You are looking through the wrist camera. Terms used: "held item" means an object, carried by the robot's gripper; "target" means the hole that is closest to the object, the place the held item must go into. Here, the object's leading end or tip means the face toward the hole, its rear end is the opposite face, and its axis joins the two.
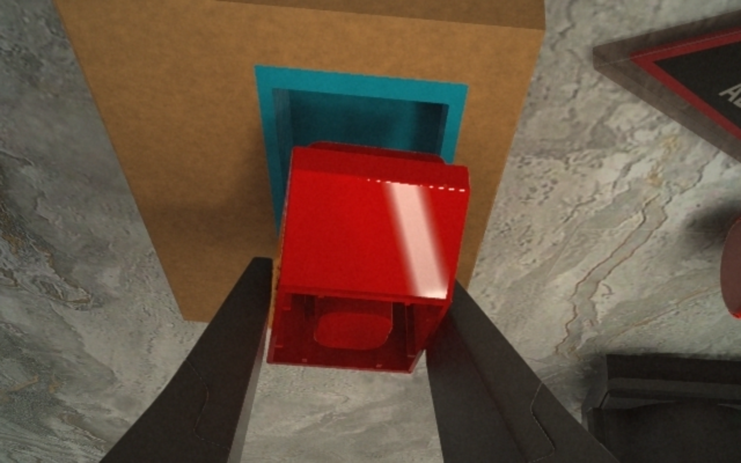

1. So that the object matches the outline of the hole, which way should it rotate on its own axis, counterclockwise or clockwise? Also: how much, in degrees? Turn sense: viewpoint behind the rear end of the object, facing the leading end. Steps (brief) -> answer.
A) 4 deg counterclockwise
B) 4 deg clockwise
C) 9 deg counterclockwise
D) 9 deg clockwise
Across its leading end, its midline runs from [291, 229] to [413, 241]
Matched to the hole, that would run from [290, 234] to [414, 235]
So it's rolled about 9° clockwise
=> C

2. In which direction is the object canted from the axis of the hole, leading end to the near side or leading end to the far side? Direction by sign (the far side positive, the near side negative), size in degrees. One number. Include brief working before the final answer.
Leading end at [353, 235]
20 mm back along its center line: [352, 317]
If it were straight, that would be at [342, 318]
The difference has a component of 1.9 px to the near side
At about 2.2 px/mm, that's 1.9 / 2.2 = 0.9 mm
Its rear end leans asin(0.9 / 20) = 3° that way, so its leading end points to the far side
=> 3

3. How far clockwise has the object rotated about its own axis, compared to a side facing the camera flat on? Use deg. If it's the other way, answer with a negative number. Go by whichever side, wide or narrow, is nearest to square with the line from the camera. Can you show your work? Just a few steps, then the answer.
Across its leading end, its midline runs from [291, 229] to [413, 241]
Square to the camera, that would run from [291, 234] to [415, 235]
So it's rolled about 9° clockwise
=> 9

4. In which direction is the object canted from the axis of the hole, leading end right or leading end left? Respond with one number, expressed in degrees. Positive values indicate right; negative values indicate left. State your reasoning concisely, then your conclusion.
Leading end at [353, 235]
20 mm back along its center line: [352, 317]
If it were straight, that would be at [342, 318]
The difference has a component of 9.9 px right
At about 5.0 px/mm, that's 9.9 / 5.0 = 2.0 mm
Its rear end leans asin(2.0 / 20) = 6° that way, so its leading end points left
=> -6
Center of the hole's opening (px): [357, 197]
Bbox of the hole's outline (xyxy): [271, 87, 449, 276]
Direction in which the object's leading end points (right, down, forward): [-0.01, -0.82, 0.57]
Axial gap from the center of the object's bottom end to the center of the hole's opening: 9.7 mm
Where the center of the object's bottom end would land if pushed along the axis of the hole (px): [357, 198]
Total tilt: 6 deg
